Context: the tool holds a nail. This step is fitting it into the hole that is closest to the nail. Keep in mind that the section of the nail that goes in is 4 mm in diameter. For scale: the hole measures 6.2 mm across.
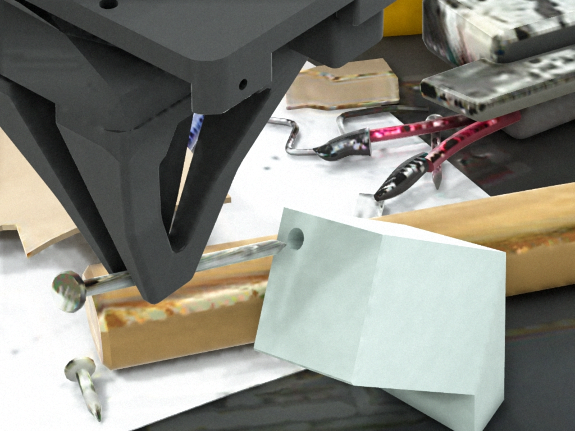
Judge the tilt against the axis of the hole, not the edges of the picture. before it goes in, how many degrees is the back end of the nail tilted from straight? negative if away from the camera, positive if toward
+12°
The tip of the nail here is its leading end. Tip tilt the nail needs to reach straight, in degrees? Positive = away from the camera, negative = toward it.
-12°
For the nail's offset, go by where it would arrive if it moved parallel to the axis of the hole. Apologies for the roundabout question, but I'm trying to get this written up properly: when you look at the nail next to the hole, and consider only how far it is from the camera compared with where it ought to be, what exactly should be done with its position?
Move it closer to the camera
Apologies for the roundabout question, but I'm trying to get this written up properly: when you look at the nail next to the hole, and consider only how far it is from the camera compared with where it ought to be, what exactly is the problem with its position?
It's too far from the camera
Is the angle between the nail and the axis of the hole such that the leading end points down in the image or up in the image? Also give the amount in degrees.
Up, 12 deg
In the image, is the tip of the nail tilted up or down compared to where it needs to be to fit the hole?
up
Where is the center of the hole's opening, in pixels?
(295, 239)
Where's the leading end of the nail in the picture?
(285, 244)
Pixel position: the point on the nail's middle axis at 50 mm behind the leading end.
(167, 270)
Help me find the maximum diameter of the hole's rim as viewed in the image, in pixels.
24 px
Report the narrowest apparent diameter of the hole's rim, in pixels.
16 px
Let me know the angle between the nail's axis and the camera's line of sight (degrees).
36 deg
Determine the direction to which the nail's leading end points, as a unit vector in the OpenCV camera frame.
[0.58, -0.11, 0.81]
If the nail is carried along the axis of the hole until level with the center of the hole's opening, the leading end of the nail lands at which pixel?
(291, 245)
